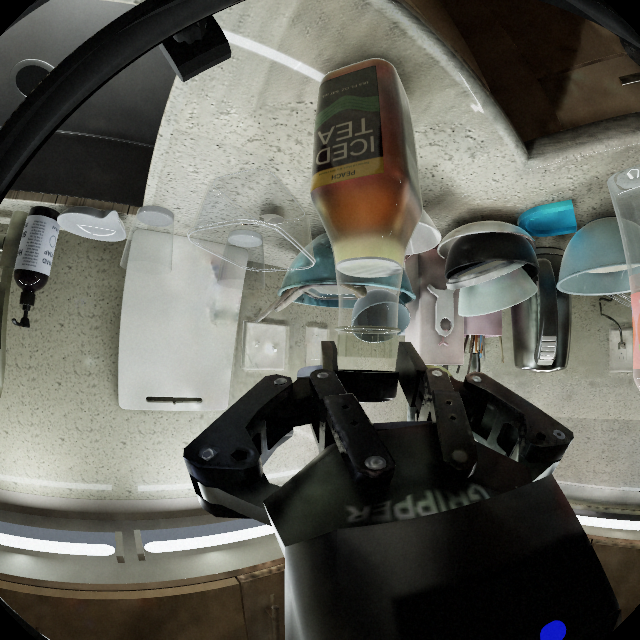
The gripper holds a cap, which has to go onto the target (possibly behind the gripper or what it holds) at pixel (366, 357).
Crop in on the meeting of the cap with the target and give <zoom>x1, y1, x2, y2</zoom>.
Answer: <zoom>300, 320, 420, 440</zoom>
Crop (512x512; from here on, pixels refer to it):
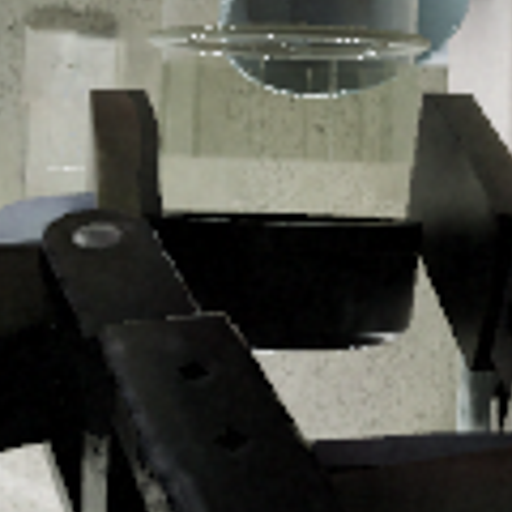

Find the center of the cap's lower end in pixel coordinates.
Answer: (278, 216)

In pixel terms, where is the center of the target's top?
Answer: (282, 159)

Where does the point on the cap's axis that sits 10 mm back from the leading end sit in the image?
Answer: (274, 290)

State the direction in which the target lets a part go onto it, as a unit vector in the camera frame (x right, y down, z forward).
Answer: [0.04, -0.99, 0.10]

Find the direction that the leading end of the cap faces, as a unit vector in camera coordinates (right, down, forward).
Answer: [0.05, -0.99, 0.13]

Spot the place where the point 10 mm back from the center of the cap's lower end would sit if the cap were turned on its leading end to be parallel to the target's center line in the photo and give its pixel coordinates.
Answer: (274, 289)

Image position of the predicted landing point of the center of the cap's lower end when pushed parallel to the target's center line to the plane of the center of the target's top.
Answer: (280, 159)

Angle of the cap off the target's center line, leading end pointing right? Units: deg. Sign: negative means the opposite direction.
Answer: 0

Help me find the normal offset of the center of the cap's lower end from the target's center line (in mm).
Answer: 2.4 mm
